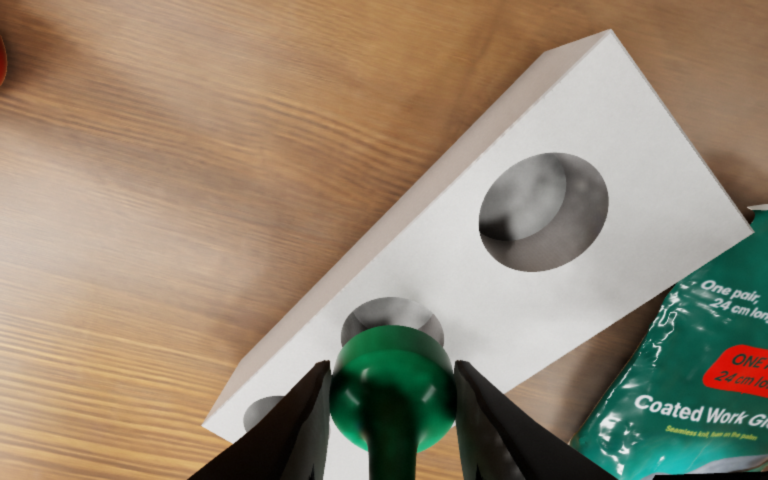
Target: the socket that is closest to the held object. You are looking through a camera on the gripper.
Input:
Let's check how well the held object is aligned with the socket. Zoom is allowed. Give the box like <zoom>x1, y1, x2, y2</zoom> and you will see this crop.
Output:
<zoom>250, 180, 550, 480</zoom>
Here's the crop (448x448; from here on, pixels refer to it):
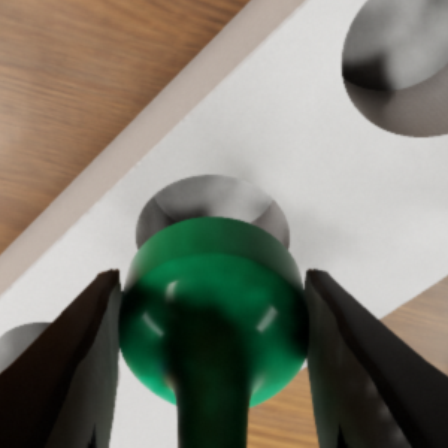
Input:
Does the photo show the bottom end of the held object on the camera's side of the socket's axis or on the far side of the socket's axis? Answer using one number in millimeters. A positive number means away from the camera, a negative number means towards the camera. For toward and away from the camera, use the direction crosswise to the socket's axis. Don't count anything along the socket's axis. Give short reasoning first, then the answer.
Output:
Leading end at (213, 292), socket at (212, 240)
Gap along the axis ≈ 19.8 mm
Pushed straight in, it lands at (214, 235)
Its miss has a component of 5.1 px towards the camera
Scale that way ≈ 2.95 px/mm
Offset = 5.1 / 2.95 = 1.7 mm
=> -1.7
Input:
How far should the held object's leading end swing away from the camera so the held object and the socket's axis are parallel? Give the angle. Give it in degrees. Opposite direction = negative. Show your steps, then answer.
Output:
If it were straight, the held object would be seen about 46° from end-on
It's seen about 41° from end-on
Its back end leans 46 - 41 = 5° towards the camera, so its leading end points away from the camera
=> -5
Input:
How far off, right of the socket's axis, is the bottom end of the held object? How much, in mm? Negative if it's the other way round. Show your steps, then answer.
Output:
Leading end at (213, 292), socket at (212, 240)
Gap along the axis ≈ 19.8 mm
Pushed straight in, it lands at (214, 235)
Its miss has a component of 2.1 px right
Scale that way ≈ 3.7 px/mm
Offset = 2.1 / 3.7 = 0.6 mm
=> +0.6
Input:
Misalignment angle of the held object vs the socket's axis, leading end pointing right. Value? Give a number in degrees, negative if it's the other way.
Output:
0
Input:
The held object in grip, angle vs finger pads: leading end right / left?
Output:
Right
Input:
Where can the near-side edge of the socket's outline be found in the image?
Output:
(213, 174)
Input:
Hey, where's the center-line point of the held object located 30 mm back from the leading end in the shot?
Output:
(213, 417)
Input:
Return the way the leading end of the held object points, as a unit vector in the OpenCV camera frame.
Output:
[0.03, -0.31, 0.95]
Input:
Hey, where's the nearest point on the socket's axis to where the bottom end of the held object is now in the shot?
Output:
(211, 298)
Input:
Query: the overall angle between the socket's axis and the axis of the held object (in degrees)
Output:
5°
